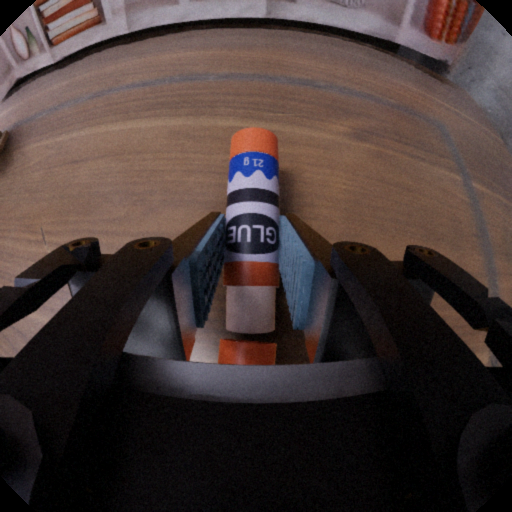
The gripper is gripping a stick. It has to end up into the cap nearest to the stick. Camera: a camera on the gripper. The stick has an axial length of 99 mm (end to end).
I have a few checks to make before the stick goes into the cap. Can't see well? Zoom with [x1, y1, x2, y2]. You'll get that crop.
[80, 160, 330, 410]
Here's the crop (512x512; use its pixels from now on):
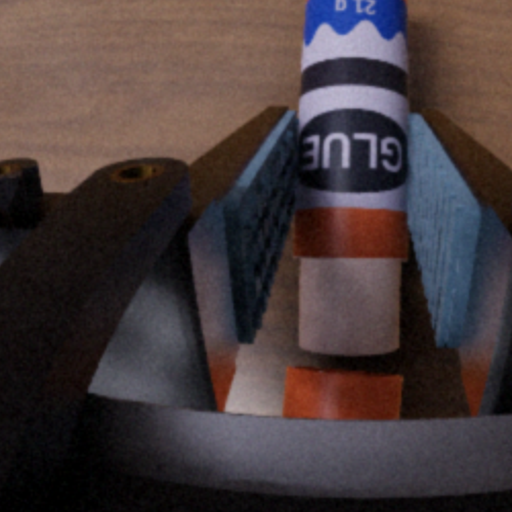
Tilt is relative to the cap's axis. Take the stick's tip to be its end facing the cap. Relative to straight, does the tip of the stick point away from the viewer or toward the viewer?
away
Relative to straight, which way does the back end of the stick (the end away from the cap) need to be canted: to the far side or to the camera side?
Far side
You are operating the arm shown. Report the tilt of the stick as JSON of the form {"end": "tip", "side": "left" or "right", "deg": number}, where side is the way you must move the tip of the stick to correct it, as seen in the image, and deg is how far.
{"end": "tip", "side": "left", "deg": 4}
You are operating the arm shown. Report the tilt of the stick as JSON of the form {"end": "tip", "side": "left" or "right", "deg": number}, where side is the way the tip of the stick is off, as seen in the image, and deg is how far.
{"end": "tip", "side": "right", "deg": 4}
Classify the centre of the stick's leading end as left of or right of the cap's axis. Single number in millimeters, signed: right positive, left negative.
0.4
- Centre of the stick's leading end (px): (348, 345)
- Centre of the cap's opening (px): (344, 371)
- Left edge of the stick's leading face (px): (299, 344)
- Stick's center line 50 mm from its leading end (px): (353, 131)
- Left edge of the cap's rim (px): (292, 366)
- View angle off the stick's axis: 79°
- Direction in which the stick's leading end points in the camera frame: [-0.02, 0.99, -0.13]
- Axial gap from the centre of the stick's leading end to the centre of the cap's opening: 6.0 mm
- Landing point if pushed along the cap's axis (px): (346, 371)
